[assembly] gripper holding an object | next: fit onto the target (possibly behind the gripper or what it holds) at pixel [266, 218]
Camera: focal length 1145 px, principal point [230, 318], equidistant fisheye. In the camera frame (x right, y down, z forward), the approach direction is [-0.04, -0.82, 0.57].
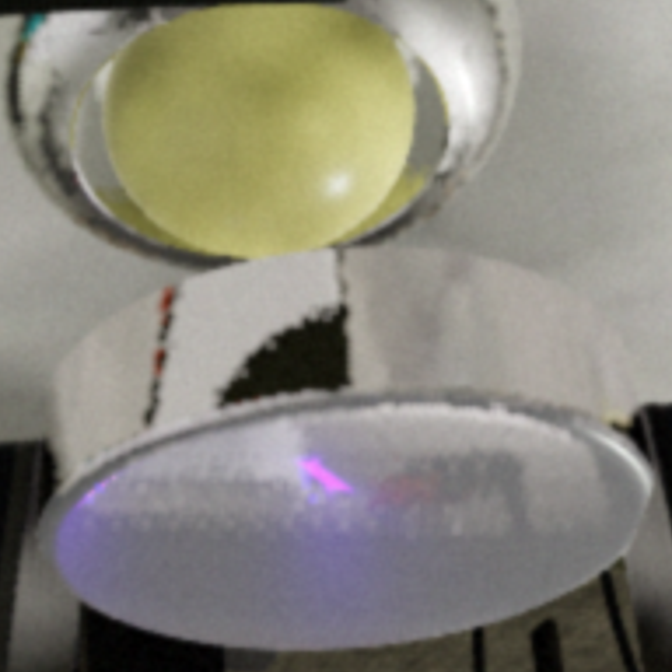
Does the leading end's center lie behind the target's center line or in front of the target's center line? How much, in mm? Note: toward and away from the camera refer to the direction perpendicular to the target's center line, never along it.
In front, 2.7 mm
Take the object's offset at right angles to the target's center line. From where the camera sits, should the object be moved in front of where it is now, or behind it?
behind
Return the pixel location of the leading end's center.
[339, 428]
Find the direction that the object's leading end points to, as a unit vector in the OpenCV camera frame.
[-0.03, -0.82, 0.57]
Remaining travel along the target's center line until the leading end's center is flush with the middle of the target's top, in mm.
32.2 mm
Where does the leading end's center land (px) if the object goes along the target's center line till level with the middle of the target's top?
[316, 200]
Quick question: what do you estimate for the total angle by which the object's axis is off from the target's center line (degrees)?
0.7 degrees
